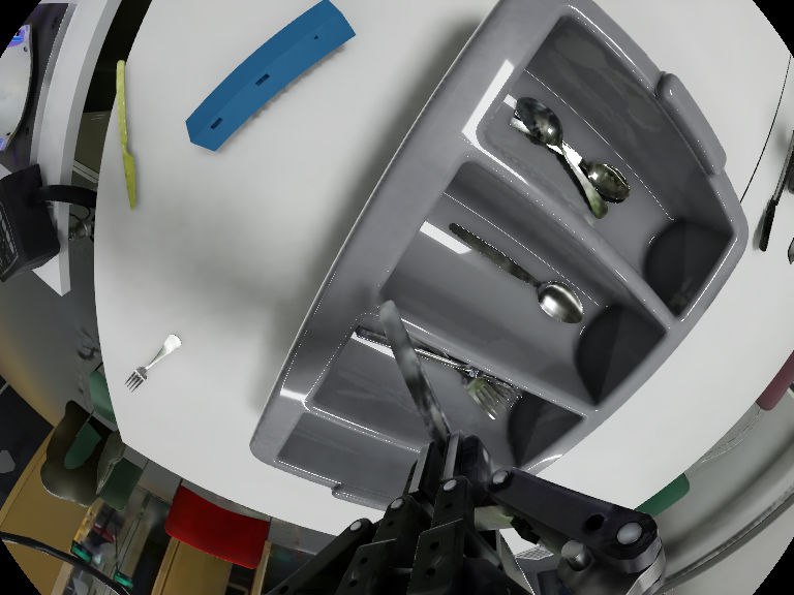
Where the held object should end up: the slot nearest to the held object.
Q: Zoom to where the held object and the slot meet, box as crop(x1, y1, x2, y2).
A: crop(60, 0, 530, 470)
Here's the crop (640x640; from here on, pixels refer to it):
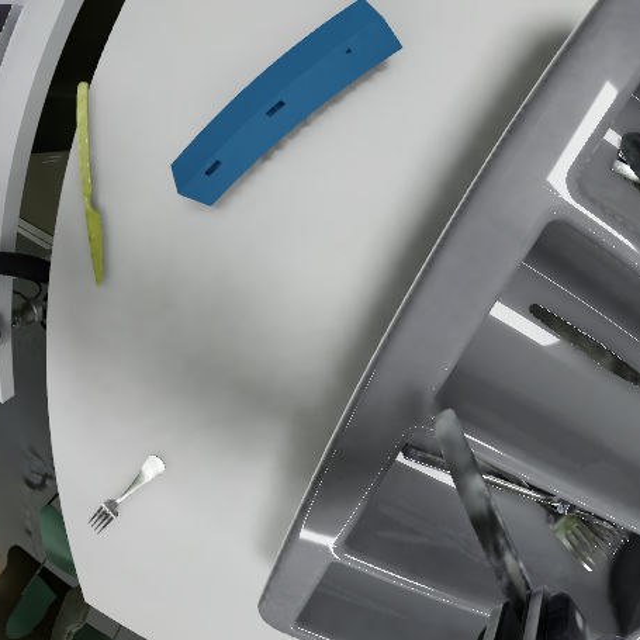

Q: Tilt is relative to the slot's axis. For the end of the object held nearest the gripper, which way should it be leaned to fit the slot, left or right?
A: right

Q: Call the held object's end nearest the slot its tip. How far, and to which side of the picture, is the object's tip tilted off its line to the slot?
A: 5° to the right

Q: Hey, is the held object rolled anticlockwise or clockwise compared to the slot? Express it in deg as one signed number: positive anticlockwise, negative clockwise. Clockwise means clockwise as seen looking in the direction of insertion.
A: 0

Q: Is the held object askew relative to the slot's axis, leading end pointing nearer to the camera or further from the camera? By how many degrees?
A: 20° further

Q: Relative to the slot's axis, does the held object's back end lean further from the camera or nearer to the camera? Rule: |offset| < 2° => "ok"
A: nearer
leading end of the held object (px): (441,414)
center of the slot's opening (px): (275,108)
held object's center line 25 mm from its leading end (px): (466,470)
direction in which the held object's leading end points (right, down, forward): [-0.39, -0.83, 0.41]
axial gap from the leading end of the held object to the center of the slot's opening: 192 mm
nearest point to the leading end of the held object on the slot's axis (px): (440,415)
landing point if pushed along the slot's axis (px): (276,107)
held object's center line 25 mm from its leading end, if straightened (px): (472,470)
